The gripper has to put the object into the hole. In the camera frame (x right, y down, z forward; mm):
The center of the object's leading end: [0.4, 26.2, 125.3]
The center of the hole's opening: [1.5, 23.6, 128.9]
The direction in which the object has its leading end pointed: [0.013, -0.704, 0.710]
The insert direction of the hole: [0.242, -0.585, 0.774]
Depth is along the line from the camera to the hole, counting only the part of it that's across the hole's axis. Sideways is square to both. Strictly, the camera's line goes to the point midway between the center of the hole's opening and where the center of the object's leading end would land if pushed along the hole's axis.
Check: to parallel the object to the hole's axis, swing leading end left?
no
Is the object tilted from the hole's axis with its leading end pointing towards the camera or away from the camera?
towards
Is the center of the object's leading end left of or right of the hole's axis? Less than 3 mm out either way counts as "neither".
neither
